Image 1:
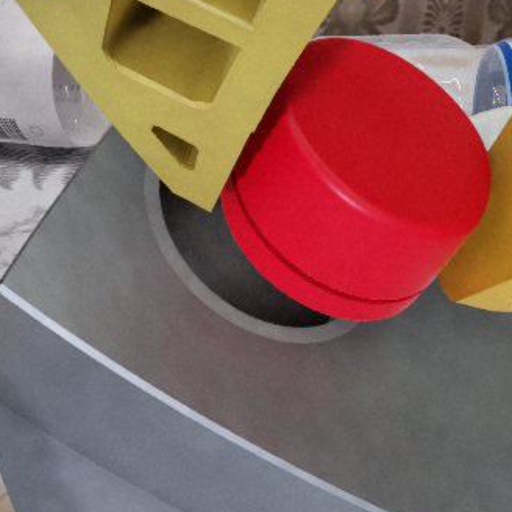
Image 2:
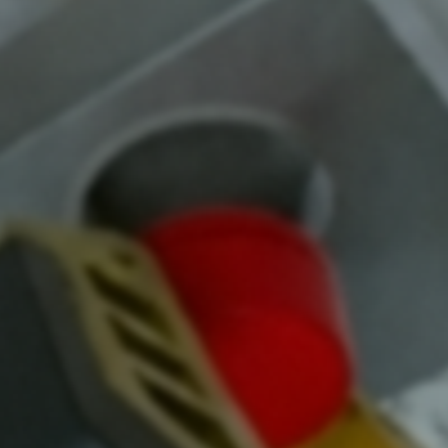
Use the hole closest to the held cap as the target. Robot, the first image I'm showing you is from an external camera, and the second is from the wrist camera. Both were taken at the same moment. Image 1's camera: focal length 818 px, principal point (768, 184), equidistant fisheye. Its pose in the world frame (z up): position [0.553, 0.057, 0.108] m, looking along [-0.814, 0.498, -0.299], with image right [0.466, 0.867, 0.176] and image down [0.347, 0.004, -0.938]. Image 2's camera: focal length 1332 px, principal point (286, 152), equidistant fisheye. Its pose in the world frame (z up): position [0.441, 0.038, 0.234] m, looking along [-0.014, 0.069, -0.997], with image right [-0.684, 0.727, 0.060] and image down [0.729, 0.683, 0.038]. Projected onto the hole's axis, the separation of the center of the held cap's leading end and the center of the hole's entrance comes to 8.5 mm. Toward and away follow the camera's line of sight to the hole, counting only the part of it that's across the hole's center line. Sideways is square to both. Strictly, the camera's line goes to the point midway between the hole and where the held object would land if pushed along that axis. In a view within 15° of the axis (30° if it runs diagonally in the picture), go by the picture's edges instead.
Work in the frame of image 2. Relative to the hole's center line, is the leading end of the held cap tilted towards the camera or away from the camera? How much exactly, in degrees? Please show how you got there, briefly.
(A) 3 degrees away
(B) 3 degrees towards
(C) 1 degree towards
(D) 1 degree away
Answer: Leading end at (217, 297)
10 mm back along its center line: (225, 355)
If it were straight, that would be at (226, 359)
The difference has a component of 3.3 px towards the camera
At about 5.21 px/mm, that's 3.3 / 5.21 = 0.6 mm
Its back end leans asin(0.6 / 10) = 3° that way, so its leading end points away from the camera
Final answer: A
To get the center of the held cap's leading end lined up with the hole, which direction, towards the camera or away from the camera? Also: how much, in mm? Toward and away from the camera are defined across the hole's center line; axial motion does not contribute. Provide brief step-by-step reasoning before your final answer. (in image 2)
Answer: Image 2: leading end at (217, 297), hole at (206, 215)
Image 1: leading end at (327, 218), hole at (270, 216)
Let g be the gap along the axis, d the offset away from image 2's camera, and s the offset to the right in image 2
s ≈ -0.1 mm
In image 2 it looks 10.4 mm out along the axis: 0.71 g + 0.71 d = 10.4
In image 1 it looks 4.4 mm out along the axis: 0.71 g - 0.25 d + 0.65 s = 4.4
Solving: g = 8.5 mm, d = 6.2 mm
Final answer: towards, 6.2 mm
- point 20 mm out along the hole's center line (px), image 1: (347, 119)
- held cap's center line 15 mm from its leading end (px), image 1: (387, 136)
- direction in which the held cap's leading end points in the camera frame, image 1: [-0.72, 0.62, 0.31]
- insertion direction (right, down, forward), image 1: [-0.76, 0.58, 0.30]
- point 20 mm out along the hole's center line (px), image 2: (224, 336)
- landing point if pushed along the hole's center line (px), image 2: (210, 249)
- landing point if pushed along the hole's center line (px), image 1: (296, 255)
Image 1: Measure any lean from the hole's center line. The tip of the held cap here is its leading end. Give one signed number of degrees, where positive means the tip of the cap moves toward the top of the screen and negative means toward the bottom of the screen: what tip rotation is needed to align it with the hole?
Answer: 4
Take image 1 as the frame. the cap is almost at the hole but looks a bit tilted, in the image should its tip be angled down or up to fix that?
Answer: its tip should be angled up.
